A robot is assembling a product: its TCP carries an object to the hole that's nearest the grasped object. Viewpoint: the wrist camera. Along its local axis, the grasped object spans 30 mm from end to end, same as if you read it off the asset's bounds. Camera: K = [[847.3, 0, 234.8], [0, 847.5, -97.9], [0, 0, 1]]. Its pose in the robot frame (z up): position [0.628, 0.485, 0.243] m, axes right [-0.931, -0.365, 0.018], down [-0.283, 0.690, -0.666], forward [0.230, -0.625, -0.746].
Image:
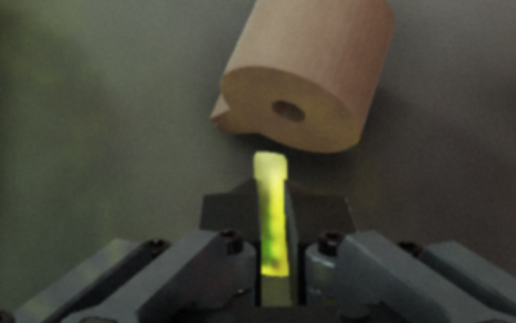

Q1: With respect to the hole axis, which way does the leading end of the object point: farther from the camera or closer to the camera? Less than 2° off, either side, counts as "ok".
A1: closer
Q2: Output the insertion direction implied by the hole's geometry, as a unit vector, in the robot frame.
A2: [0.00, -1.00, 0.00]
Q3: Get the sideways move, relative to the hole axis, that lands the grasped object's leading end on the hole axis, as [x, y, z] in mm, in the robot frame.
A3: [-0.1, 0.0, -6.3]
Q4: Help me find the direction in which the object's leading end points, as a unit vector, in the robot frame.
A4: [0.36, -0.91, 0.22]
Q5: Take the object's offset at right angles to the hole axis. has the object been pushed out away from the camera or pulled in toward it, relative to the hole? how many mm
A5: pulled in toward the camera, 6.3 mm
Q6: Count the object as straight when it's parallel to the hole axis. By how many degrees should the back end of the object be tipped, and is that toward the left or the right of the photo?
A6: 23°, toward the left.
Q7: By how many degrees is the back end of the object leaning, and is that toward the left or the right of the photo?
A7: 23°, toward the right.
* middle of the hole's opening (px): [288, 111]
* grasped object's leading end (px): [269, 152]
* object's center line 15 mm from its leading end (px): [270, 212]
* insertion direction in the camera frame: [0.37, -0.69, 0.62]
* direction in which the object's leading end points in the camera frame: [0.00, -0.87, 0.49]
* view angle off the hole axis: 62°
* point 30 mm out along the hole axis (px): [250, 210]
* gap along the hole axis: 16.2 mm
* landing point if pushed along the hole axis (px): [289, 100]
